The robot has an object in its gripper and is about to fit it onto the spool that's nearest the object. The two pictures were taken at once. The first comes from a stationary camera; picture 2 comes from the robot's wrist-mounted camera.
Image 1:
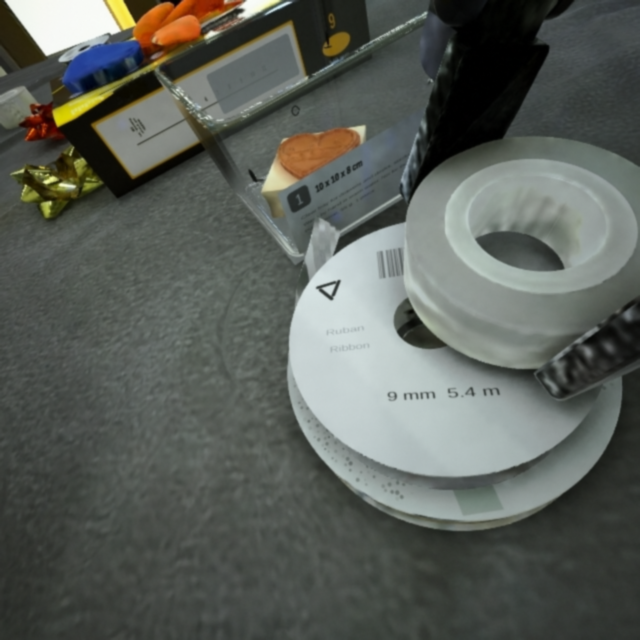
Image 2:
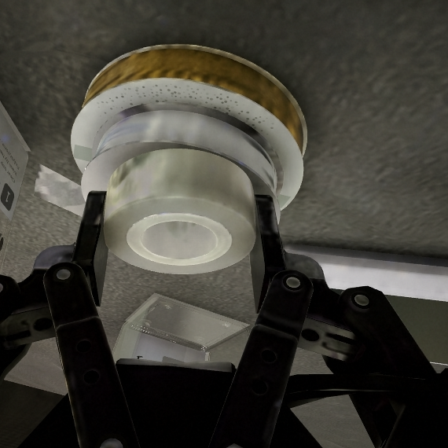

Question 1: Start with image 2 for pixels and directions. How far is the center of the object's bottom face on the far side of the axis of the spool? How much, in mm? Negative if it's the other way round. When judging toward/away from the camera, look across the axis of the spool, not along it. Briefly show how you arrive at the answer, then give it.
Image 2: leading end at (177, 195), spool at (178, 208)
Image 1: leading end at (505, 268), spool at (428, 318)
Let g be the gap along the axis, d the offset away from image 2's camera, and s the offset to the right in image 2
s ≈ -1.6 mm
In image 2 it looks -4.9 mm out along the axis: 0.85 g + 0.53 d = -4.9
In image 1 it looks 19.5 mm across the axis (right is positive): -0.92 d + 0.38 s = 19.5
Solving: g = 7.9 mm, d = -21.9 mm
So: -21.9
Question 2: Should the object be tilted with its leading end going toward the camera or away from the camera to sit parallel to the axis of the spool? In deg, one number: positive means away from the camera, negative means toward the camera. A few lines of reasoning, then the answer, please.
Leading end at (177, 195)
10 mm back along its center line: (176, 217)
If it were straight, that would be at (172, 217)
The difference has a component of 0.5 px toward the camera
At about 1.44 px/mm, that's 0.5 / 1.44 = 0.3 mm
Its back end leans asin(0.3 / 10) = 2° that way, so its leading end points away from the camera
So: -2
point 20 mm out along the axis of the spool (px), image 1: (427, 270)
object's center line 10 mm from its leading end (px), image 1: (517, 244)
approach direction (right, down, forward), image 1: [0.25, 0.56, 0.79]
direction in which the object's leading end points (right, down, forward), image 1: [0.18, 0.45, 0.88]
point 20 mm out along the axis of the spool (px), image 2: (169, 251)
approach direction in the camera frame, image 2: [0.19, -0.85, 0.50]
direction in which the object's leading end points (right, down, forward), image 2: [0.03, -0.85, 0.52]
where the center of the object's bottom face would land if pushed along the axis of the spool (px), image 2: (181, 178)
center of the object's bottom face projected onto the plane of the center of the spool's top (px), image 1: (501, 287)
